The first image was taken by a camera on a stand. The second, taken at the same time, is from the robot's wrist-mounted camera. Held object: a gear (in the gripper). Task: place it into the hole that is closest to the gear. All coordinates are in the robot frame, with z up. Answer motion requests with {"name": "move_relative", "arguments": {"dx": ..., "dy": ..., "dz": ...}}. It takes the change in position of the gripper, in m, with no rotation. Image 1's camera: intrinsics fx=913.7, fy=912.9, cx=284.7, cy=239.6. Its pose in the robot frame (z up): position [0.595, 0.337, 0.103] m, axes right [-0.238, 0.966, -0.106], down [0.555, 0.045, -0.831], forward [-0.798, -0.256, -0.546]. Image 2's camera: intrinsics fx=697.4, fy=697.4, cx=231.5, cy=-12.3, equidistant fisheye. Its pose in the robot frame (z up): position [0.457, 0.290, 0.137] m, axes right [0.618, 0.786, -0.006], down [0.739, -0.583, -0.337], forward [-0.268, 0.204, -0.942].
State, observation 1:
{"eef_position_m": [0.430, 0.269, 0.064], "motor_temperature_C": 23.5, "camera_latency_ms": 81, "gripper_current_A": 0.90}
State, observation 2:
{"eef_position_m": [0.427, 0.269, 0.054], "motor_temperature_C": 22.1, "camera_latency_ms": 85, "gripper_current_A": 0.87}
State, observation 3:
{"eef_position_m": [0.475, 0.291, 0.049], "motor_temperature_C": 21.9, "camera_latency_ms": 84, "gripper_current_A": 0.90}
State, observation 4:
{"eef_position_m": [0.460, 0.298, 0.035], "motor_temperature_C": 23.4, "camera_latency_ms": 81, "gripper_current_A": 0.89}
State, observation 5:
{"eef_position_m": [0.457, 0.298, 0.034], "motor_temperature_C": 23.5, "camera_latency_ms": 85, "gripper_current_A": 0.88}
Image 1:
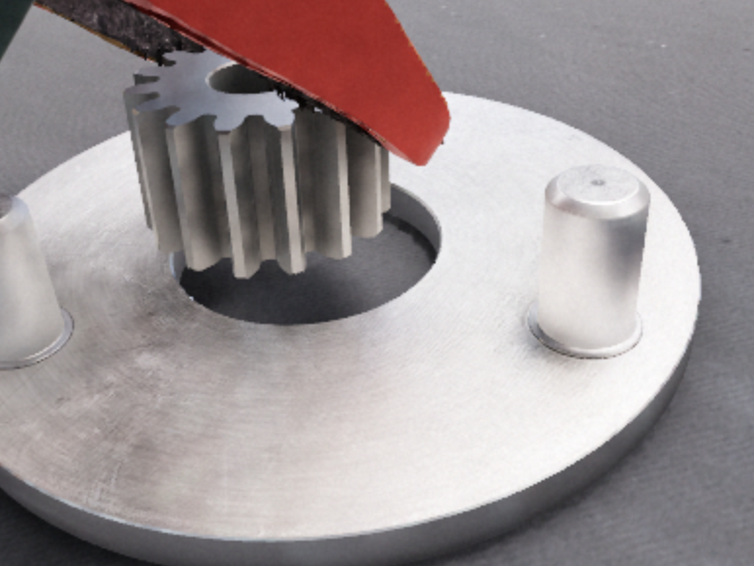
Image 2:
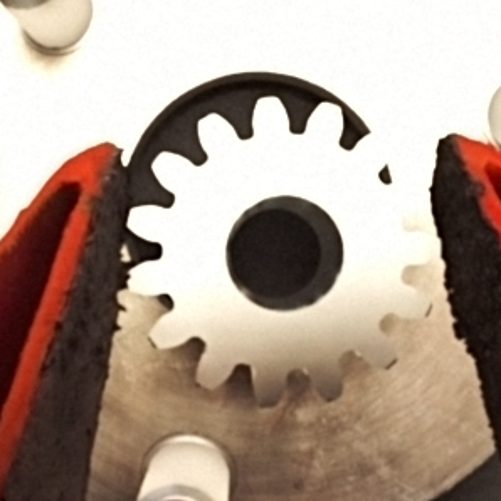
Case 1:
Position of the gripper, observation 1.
[0.430, 0.269, 0.064]

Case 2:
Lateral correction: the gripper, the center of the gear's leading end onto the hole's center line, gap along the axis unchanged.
{"name": "move_relative", "arguments": {"dx": -0.008, "dy": 0.004, "dz": 0.000}}
